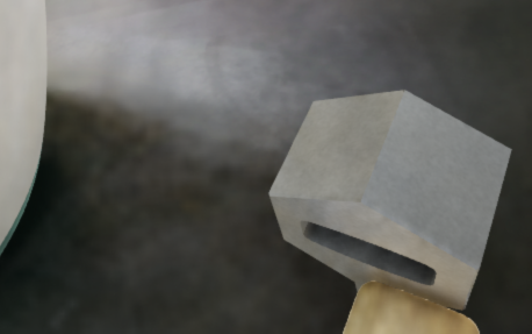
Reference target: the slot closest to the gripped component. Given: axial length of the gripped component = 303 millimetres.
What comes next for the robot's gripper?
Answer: Move the gripped component 13.6 mm left and 12.5 mm to the near side. Then push it straight in.
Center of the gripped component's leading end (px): (419, 300)
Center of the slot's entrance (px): (364, 252)
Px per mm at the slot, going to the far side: 1.6
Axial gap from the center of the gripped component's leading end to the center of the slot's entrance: 1.0 mm
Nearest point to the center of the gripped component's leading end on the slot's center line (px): (362, 256)
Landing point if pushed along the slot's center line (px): (420, 296)
